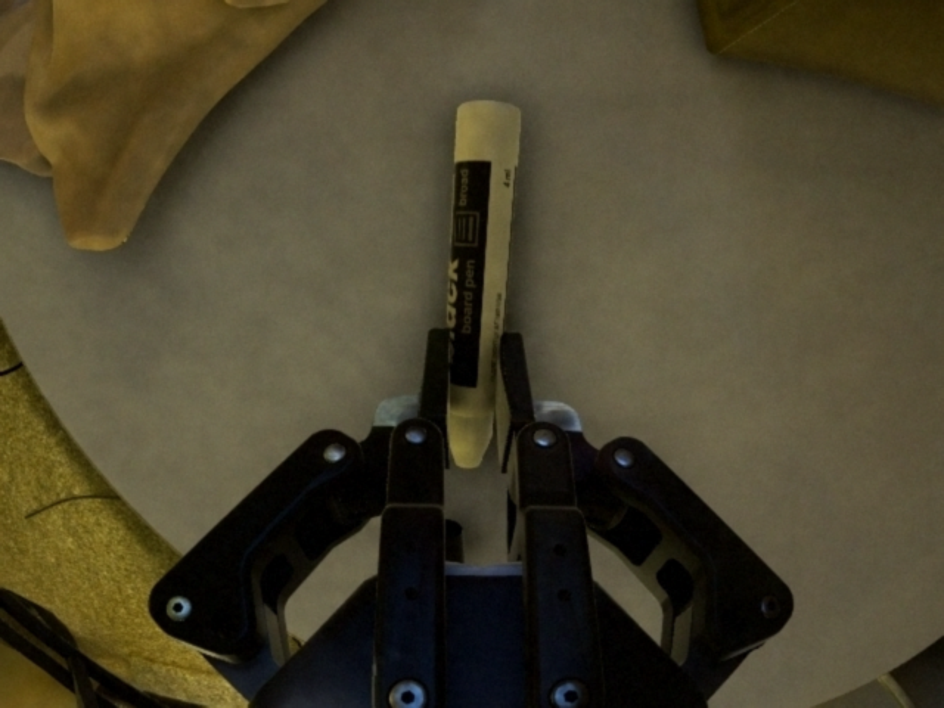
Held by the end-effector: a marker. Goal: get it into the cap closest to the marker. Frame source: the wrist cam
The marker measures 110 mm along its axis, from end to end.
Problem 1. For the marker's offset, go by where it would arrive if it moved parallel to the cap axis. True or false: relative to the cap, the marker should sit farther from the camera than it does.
True
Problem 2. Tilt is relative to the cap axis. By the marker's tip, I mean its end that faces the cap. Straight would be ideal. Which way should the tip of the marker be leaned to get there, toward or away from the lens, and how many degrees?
Toward the lens, 2°
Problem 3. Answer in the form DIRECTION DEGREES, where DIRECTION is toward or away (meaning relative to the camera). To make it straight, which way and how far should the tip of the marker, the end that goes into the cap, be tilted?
toward 2
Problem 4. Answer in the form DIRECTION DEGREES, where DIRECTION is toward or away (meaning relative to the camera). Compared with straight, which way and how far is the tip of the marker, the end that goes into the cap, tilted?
away 2
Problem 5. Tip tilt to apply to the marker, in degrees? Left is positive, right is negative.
-2°
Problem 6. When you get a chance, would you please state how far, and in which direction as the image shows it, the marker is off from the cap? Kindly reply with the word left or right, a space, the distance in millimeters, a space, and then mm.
right 8 mm
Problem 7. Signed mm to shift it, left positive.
8 mm
